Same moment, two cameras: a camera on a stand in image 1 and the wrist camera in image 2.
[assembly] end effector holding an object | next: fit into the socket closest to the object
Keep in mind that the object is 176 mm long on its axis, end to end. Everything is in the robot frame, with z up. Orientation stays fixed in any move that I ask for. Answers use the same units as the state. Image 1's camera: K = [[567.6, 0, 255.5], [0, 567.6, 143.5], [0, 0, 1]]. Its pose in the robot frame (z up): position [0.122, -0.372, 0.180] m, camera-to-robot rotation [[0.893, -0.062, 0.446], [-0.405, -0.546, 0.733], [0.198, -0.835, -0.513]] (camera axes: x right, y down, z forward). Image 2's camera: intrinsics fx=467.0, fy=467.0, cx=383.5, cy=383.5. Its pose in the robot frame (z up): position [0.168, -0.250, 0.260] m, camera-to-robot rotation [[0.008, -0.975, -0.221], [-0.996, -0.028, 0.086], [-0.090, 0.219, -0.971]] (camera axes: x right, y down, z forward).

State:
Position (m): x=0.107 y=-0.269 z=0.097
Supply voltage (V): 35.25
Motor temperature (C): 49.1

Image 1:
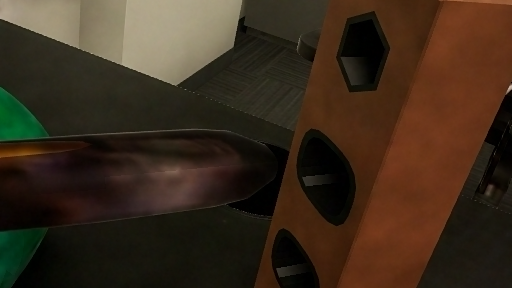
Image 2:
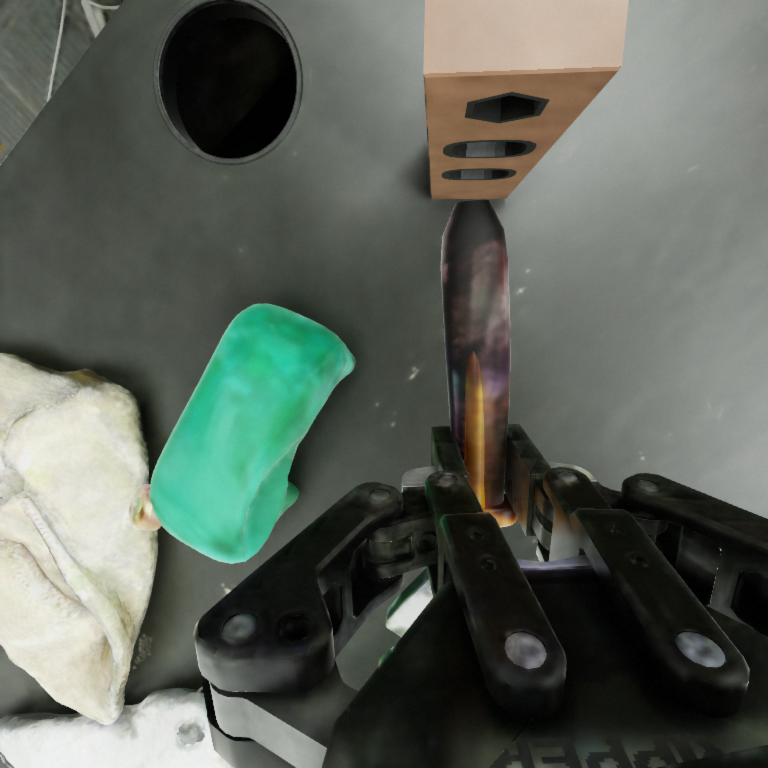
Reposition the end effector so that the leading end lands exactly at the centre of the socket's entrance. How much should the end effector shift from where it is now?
x=0.016 y=-0.005 z=-0.003
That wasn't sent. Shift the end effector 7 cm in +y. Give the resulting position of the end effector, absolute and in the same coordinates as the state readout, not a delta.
x=0.107 y=-0.199 z=0.097
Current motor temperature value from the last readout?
49.1 C
